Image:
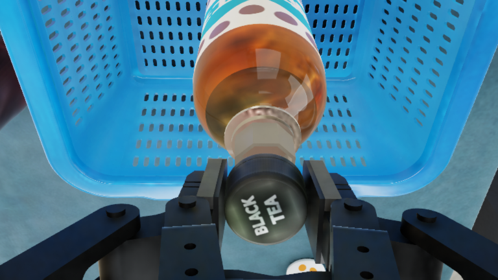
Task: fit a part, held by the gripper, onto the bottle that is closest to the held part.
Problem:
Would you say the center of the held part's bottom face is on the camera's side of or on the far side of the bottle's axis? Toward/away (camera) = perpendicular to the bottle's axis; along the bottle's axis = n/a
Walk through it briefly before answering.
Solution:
Leading end at [265, 189], bottle at [264, 167]
Gap along the axis ≈ 6.3 mm
Pushed straight on, it lands at [264, 177]
Its miss has a component of 10.5 px away from the camera
Scale that way ≈ 1.93 px/mm
Offset = 10.5 / 1.93 = 5.4 mm
So: far side
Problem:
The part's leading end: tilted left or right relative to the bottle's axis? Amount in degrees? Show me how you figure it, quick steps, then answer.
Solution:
Leading end at [265, 189]
10 mm back along its center line: [265, 202]
If it were straight, that would be at [266, 208]
The difference has a component of 0.4 px left
At about 2.8 px/mm, that's 0.4 / 2.8 = 0.1 mm
Its back end leans asin(0.1 / 10) = 1° that way, so its leading end points right
So: right, 1°
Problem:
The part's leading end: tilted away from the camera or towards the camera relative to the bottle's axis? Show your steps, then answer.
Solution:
Leading end at [265, 189]
10 mm back along its center line: [265, 202]
If it were straight, that would be at [266, 208]
The difference has a component of 5.2 px towards the camera
At about 1.95 px/mm, that's 5.2 / 1.95 = 2.7 mm
Its back end leans asin(2.7 / 10) = 16° that way, so its leading end points away from the camera
So: away
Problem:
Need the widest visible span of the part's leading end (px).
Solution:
79 px
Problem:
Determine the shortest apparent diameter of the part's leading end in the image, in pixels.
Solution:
70 px
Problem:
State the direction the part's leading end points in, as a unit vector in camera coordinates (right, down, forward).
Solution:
[0.02, -0.38, 0.93]
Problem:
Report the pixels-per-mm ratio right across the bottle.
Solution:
2.6
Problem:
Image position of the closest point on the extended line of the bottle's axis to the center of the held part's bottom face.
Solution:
[265, 178]
